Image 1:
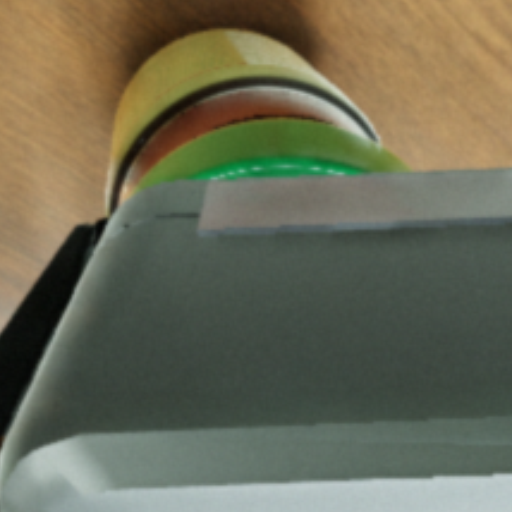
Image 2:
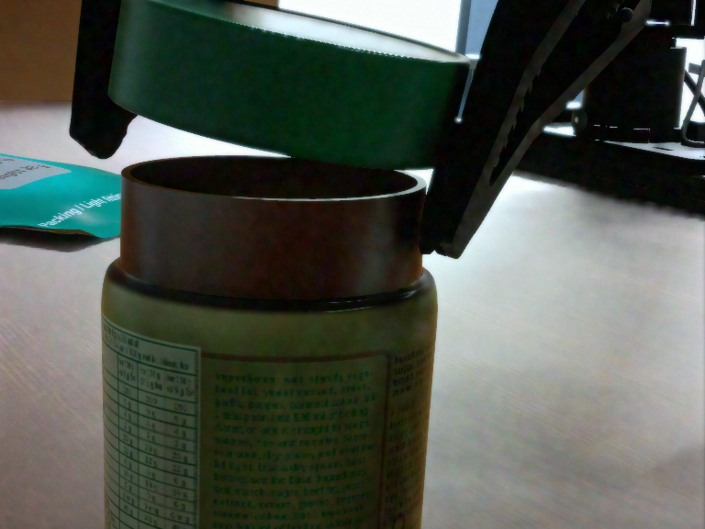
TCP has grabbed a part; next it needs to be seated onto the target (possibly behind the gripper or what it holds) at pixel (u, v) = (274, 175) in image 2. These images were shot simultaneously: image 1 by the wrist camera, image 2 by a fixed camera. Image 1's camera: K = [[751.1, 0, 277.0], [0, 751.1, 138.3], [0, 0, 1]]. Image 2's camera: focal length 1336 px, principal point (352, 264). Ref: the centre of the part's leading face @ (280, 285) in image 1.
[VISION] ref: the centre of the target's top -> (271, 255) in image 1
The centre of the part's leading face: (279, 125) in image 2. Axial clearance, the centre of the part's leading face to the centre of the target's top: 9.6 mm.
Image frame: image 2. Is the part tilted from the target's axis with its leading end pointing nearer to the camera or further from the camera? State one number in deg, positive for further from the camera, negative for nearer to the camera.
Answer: 2
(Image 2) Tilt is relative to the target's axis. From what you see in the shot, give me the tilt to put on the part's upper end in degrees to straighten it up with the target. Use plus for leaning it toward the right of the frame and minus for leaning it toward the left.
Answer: -9°
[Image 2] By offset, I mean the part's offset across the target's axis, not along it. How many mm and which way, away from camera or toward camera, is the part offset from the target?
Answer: 1.1 mm away from the camera.
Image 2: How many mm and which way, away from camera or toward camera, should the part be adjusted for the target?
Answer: 1.1 mm toward the camera.
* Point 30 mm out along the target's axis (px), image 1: (304, 340)
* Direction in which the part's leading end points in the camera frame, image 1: [-0.02, -0.34, 0.94]
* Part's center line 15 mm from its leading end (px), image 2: (294, 48)
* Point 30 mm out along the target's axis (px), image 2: (279, 18)
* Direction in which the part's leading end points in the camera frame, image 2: [-0.21, 0.95, 0.24]
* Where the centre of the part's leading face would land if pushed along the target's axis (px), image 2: (277, 174)
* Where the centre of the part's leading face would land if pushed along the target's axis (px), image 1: (271, 261)
